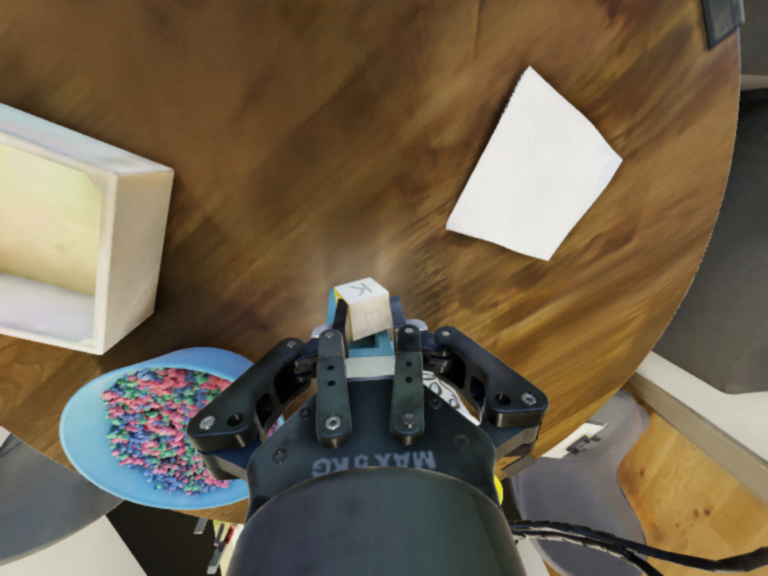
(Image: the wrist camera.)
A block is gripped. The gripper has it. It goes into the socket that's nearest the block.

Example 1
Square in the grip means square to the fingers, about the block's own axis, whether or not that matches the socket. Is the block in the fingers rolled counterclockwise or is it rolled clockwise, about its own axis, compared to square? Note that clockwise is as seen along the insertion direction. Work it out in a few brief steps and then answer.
Across its leading end, its midline runs from [345, 331] to [381, 318]
Square in the fingers, that would run from [343, 326] to [384, 323]
So it's rolled about 26° counterclockwise
So: Counterclockwise
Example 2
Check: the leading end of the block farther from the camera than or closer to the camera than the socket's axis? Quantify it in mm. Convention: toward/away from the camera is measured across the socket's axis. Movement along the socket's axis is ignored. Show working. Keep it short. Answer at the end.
Leading end at [363, 324], socket at [356, 336]
Gap along the axis ≈ 3.9 mm
Pushed straight in, it lands at [363, 329]
Its miss has a component of 6.7 px farther from the camera
Scale that way ≈ 0.76 px/mm
Offset = 6.7 / 0.76 = 8.8 mm
So: Farther, 8.8 mm
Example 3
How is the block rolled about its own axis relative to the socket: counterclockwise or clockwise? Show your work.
Across its leading end, its midline runs from [345, 331] to [381, 318]
Matched to the socket, that would run from [343, 327] to [383, 322]
So it's rolled about 22° counterclockwise
So: Counterclockwise
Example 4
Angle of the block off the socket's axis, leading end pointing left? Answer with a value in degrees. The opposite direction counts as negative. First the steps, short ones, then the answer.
Leading end at [363, 324]
20 mm back along its center line: [361, 301]
If it were straight, that would be at [364, 300]
The difference has a component of 2.4 px left
At about 1.43 px/mm, that's 2.4 / 1.43 = 1.7 mm
Its rear end leans asin(1.7 / 20) = 5° that way, so its leading end points right
So: -5
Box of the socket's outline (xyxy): [333, 324, 379, 349]
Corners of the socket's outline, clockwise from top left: [334, 326], [375, 324], [379, 347], [333, 349]
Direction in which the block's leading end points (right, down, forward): [0.05, 0.89, 0.46]
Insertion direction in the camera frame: [-0.03, 0.92, 0.40]
